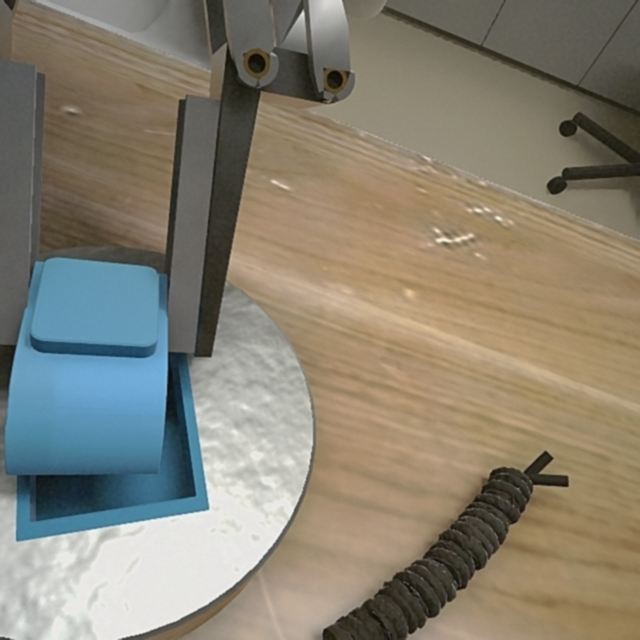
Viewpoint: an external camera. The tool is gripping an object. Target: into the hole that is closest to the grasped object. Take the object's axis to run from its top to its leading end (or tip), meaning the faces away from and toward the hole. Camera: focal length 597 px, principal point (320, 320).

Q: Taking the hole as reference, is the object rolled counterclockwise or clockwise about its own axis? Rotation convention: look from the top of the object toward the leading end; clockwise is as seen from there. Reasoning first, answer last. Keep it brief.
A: Across its leading end, its midline runs from (23, 386) to (159, 391)
Matched to the hole, that would run from (22, 392) to (158, 385)
So it's rolled about 7° clockwise
Answer: clockwise
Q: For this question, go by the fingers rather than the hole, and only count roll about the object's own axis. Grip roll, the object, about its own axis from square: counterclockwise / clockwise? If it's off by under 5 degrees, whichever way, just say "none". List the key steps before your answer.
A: Across its leading end, its midline runs from (23, 386) to (159, 391)
Square in the fingers, that would run from (23, 387) to (159, 390)
So it's rolled about 1° clockwise
Answer: none
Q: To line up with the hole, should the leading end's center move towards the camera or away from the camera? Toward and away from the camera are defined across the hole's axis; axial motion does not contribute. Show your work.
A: Leading end at (93, 388), hole at (110, 407)
Gap along the axis ≈ 7.1 mm
Pushed straight in, it lands at (94, 401)
Its miss has a component of 6.6 px away from the camera
Scale that way ≈ 3.49 px/mm
Offset = 6.6 / 3.49 = 1.9 mm
Answer: towards
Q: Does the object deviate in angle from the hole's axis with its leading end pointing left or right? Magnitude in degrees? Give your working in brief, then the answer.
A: Leading end at (93, 388)
20 mm back along its center line: (96, 335)
If it were straight, that would be at (91, 346)
The difference has a component of 5.2 px right
At about 4.77 px/mm, that's 5.2 / 4.77 = 1.1 mm
Its top leans asin(1.1 / 20) = 3° that way, so its leading end points left
Answer: 3 degrees left
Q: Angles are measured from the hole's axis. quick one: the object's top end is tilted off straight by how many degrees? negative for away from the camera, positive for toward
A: -9°
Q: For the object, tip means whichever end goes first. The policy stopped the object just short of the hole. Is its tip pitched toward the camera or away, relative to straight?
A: Its tip is pitched toward the camera.
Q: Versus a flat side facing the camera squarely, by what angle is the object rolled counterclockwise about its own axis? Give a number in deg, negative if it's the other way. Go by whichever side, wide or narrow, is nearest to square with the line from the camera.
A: -2
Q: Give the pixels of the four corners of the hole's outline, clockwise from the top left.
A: (30, 325), (171, 318), (196, 496), (29, 522)
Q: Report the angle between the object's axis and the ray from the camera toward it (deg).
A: 37
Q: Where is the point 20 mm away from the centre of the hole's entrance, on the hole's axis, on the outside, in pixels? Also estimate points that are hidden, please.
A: (109, 368)
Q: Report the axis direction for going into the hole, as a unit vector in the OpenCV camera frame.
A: [-0.27, 0.56, 0.78]
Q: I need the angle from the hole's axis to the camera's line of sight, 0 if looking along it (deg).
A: 27
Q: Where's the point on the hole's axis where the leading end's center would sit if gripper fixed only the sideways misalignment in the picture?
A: (109, 394)
